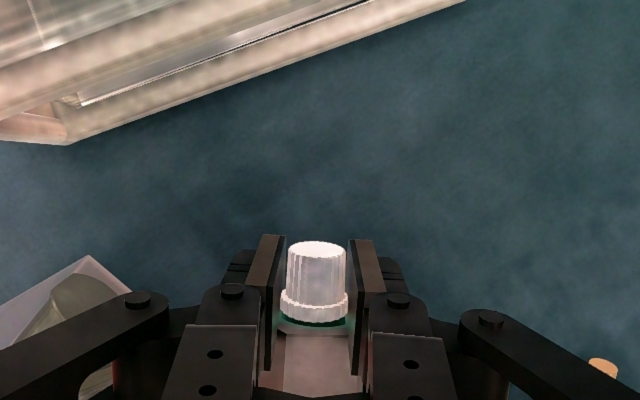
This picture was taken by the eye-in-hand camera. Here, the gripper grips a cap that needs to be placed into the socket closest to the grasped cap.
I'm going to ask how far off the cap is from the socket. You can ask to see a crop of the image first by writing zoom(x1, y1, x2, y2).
zoom(260, 220, 390, 350)
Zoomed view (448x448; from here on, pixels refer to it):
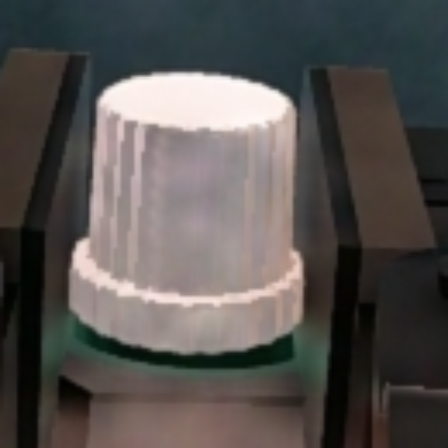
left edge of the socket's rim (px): (68, 322)
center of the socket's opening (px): (191, 330)
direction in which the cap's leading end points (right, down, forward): [-0.05, 0.98, 0.20]
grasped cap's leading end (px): (186, 306)
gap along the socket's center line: 4 mm
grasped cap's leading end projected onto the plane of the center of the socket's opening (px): (183, 349)
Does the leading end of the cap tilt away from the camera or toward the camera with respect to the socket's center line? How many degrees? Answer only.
away, 8°
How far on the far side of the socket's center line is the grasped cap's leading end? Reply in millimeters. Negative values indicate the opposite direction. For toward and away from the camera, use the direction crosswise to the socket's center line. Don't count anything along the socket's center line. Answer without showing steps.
-5
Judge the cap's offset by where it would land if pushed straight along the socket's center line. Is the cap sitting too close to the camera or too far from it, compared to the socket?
Too close
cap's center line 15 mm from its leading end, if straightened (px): (198, 123)
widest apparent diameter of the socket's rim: 247 px
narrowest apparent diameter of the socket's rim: 72 px
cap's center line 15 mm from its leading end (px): (196, 128)
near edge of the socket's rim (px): (189, 368)
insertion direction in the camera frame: [-0.07, 1.00, 0.07]
